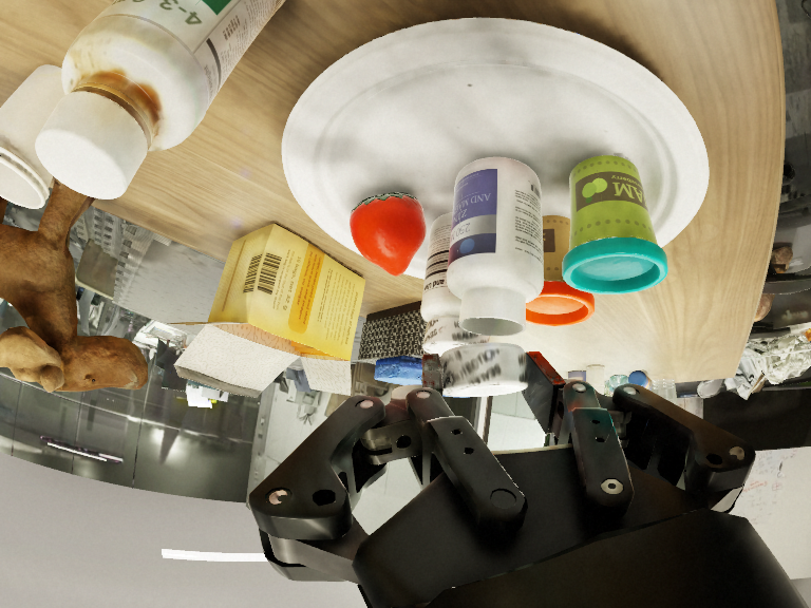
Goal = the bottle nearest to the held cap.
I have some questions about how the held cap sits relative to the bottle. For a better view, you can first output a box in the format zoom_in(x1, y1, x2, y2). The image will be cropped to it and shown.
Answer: zoom_in(420, 300, 550, 430)
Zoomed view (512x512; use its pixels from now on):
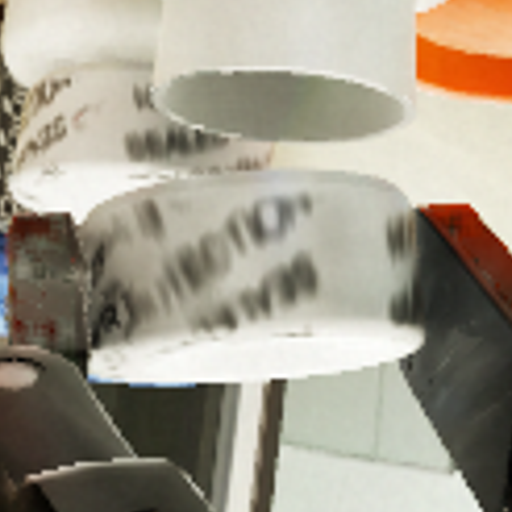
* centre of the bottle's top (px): [282, 109]
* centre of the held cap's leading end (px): [244, 208]
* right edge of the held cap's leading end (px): [409, 196]
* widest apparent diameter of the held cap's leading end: 331 px
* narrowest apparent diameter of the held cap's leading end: 75 px
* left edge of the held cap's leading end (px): [78, 219]
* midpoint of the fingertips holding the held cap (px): [238, 279]
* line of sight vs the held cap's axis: 77.1 deg
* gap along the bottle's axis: 12 mm
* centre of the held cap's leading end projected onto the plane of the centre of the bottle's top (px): [252, 111]
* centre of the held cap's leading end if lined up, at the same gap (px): [275, 207]
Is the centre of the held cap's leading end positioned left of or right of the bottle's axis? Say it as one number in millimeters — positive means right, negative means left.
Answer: -3
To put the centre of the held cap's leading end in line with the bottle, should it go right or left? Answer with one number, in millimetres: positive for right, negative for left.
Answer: +3
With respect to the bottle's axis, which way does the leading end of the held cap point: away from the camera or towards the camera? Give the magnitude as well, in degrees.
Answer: away, 0.6 deg
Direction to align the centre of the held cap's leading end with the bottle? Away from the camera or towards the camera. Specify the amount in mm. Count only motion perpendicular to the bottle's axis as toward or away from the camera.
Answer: towards, 2 mm
